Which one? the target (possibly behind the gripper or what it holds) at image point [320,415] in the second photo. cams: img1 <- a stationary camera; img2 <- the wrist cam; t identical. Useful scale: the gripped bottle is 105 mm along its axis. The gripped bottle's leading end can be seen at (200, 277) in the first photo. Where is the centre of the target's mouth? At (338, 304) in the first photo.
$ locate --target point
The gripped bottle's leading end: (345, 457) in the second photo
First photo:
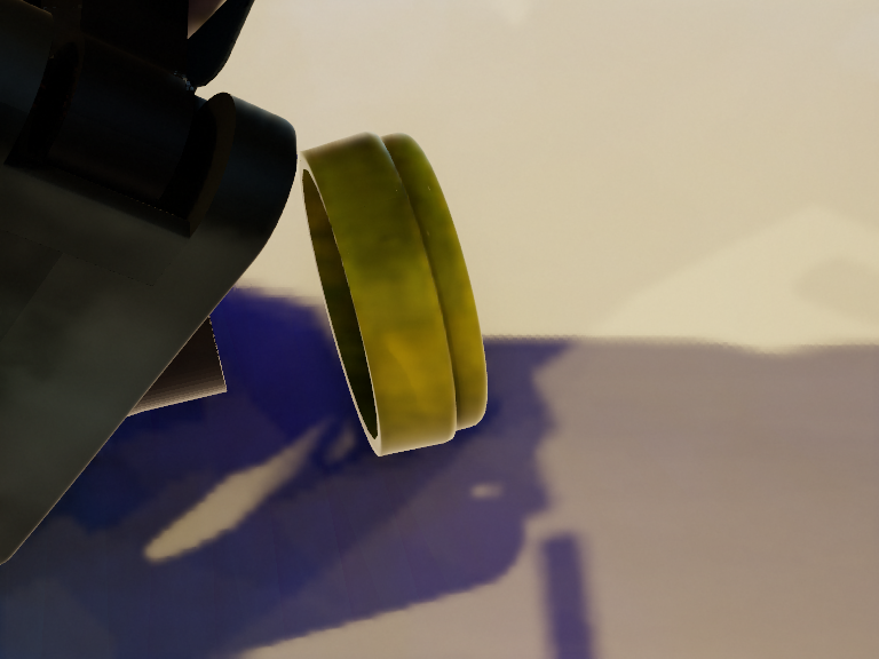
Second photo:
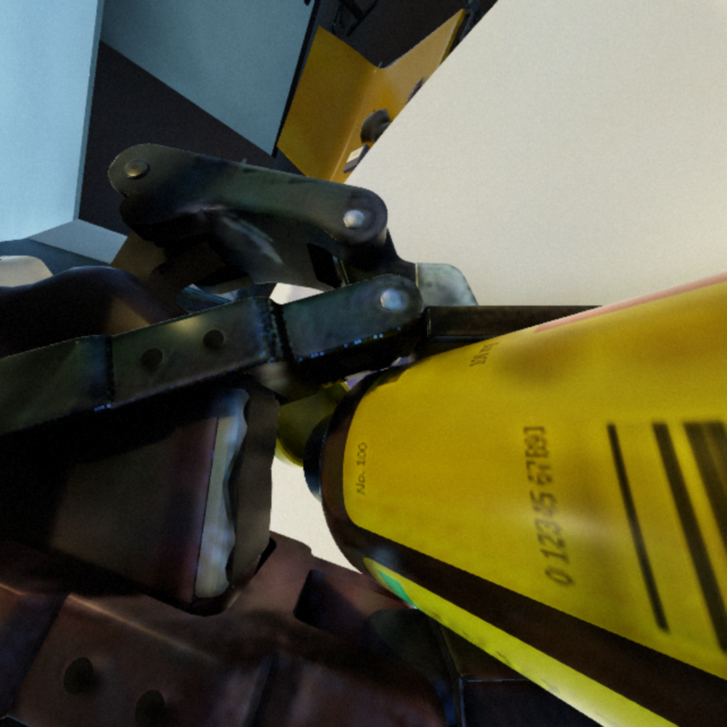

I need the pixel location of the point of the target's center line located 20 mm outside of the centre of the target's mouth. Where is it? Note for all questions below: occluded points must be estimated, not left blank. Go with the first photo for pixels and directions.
(180, 345)
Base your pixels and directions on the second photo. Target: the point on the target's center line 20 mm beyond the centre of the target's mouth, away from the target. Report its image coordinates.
(350, 410)
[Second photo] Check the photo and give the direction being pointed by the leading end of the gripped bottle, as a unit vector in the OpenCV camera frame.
[-0.63, 0.22, 0.75]
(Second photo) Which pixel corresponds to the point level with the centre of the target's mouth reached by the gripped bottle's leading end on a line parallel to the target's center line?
(321, 456)
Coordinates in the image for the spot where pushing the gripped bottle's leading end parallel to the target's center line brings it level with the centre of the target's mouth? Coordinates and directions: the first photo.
(315, 248)
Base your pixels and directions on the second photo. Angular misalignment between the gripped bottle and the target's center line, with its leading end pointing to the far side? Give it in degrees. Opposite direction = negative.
+1
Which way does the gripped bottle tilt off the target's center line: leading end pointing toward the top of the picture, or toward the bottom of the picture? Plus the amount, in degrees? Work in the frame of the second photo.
1° up
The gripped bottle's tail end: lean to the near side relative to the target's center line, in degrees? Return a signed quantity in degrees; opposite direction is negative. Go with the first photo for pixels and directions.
-1
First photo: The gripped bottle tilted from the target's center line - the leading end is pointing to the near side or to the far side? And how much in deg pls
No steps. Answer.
1° to the near side
